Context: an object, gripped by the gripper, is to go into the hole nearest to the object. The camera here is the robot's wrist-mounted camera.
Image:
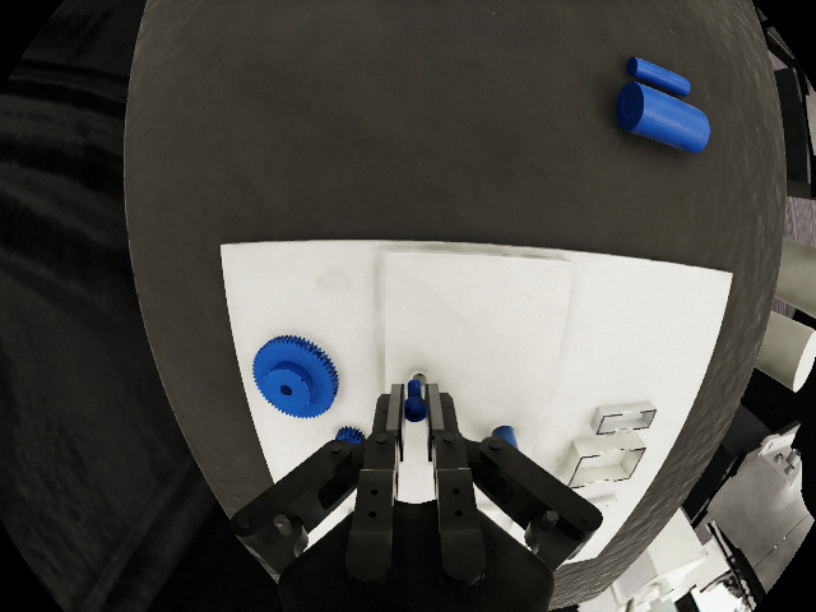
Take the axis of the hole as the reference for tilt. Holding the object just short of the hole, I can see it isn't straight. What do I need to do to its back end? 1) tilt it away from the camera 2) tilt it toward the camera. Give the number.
2
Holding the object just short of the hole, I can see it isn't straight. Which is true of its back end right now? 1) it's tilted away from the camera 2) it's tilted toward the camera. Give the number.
1
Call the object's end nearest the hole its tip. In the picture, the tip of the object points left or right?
left
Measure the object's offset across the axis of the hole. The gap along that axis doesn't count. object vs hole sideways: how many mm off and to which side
3 mm, left
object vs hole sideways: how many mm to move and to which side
3 mm, right
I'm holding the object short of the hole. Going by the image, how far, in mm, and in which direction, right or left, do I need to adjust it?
3 mm, right
